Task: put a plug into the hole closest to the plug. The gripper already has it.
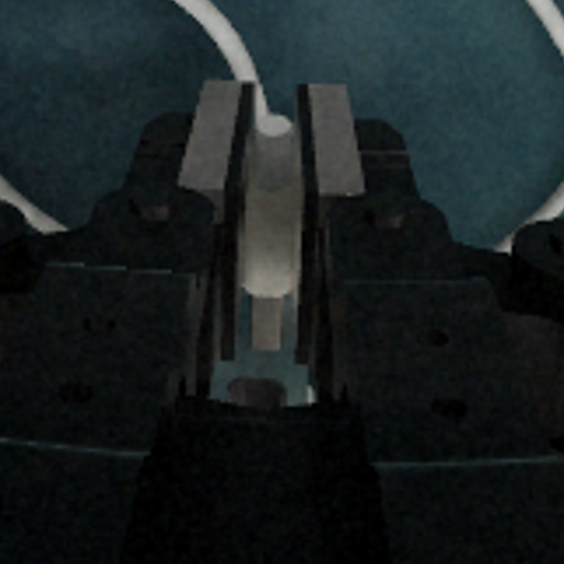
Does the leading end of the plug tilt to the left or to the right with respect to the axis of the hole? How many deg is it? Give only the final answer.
Right, 4°

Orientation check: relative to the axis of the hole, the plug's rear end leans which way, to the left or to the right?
Left

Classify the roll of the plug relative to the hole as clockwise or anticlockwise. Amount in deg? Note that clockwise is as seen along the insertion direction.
Clockwise, 1°

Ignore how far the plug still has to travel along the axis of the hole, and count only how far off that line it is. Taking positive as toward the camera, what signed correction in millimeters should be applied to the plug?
+9.5 mm

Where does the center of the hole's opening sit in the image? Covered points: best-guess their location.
(256, 424)

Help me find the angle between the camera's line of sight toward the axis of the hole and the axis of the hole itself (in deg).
34°

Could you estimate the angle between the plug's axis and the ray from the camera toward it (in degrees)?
39°

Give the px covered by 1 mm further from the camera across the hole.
5.5

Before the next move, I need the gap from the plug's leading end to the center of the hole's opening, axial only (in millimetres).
13.9 mm

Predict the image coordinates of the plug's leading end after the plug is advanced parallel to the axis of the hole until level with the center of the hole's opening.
(258, 373)
